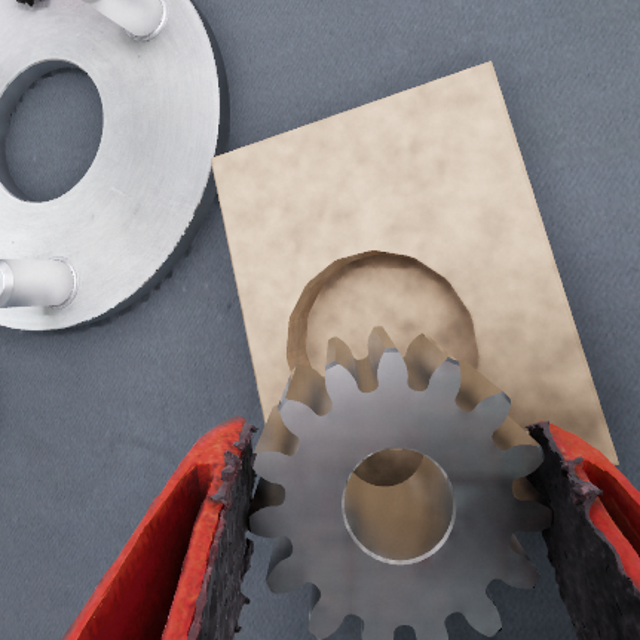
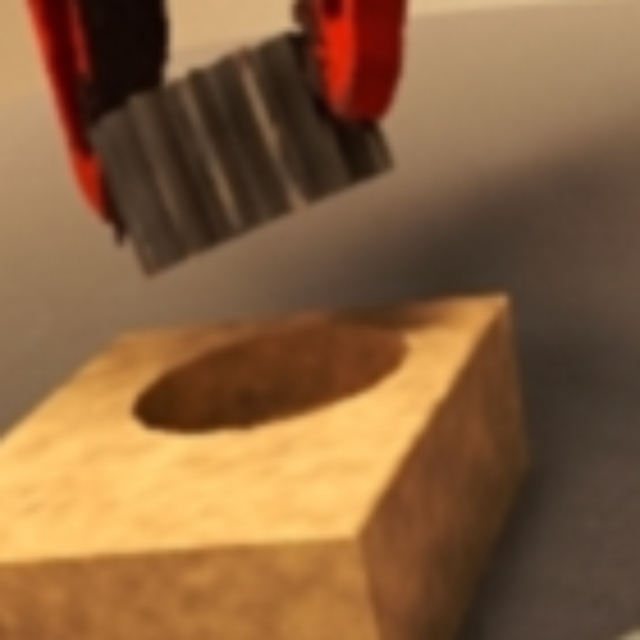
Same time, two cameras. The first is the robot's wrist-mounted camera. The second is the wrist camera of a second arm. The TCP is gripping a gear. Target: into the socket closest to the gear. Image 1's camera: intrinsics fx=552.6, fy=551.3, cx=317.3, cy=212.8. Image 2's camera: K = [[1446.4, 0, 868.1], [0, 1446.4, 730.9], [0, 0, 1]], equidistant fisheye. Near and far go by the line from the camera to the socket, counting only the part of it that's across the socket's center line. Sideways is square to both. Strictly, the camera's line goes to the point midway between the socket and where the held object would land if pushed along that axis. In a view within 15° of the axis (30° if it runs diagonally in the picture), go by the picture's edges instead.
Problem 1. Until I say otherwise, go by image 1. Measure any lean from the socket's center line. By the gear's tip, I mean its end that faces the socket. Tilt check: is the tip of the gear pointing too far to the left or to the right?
left
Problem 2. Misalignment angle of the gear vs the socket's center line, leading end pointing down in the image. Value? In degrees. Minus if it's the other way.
-2.1
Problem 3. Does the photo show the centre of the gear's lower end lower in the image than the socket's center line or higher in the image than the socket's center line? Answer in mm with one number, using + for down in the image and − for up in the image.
14.5
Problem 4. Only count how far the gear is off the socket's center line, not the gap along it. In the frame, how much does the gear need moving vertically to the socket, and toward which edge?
14.5 mm, toward the top edge
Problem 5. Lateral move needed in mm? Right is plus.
-5.5 mm
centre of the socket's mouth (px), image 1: (376, 348)
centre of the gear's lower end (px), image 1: (383, 443)
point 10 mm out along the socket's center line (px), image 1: (366, 354)
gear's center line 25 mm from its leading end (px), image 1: (398, 504)
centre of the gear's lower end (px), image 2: (270, 221)
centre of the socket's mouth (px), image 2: (269, 375)
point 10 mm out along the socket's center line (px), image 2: (257, 313)
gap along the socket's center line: 20.2 mm
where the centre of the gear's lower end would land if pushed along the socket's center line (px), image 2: (291, 341)
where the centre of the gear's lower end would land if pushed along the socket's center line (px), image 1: (402, 417)
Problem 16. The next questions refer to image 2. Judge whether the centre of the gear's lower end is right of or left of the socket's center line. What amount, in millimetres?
right, 4.3 mm
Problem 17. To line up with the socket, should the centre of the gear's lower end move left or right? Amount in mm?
left, 4.3 mm
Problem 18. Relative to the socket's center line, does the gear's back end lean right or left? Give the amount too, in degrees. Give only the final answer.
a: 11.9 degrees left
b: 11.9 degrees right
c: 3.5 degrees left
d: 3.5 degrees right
a
